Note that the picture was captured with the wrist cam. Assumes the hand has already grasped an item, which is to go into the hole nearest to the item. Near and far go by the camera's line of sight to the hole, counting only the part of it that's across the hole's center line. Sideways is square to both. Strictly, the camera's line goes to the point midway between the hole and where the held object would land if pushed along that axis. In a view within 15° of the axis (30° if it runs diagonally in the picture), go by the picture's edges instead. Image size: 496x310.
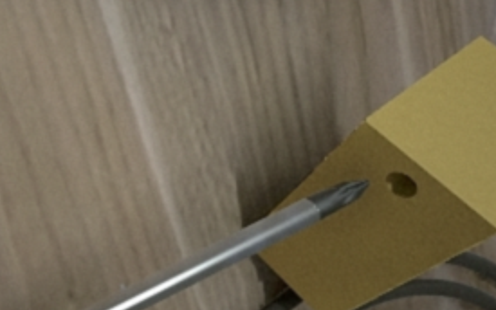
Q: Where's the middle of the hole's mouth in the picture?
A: (401, 185)

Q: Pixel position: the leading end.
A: (368, 181)

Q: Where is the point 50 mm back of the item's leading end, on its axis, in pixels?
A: (176, 277)

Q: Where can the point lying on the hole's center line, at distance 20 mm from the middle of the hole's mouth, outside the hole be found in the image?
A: (341, 230)

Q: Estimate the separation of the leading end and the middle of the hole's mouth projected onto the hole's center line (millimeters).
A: 5.1 mm

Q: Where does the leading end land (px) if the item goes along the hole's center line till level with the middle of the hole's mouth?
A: (382, 170)

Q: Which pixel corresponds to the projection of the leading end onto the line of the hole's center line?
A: (386, 196)

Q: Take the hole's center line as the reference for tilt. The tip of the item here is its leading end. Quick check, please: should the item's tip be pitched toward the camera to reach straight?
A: No

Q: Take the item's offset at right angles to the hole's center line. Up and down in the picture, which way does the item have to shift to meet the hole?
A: Down

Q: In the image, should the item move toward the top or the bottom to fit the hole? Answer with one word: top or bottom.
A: bottom

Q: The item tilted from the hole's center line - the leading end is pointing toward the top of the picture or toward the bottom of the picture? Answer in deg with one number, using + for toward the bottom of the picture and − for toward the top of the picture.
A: 10

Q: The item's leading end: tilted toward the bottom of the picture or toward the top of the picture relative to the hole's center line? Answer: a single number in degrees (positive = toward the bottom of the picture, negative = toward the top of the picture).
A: 10
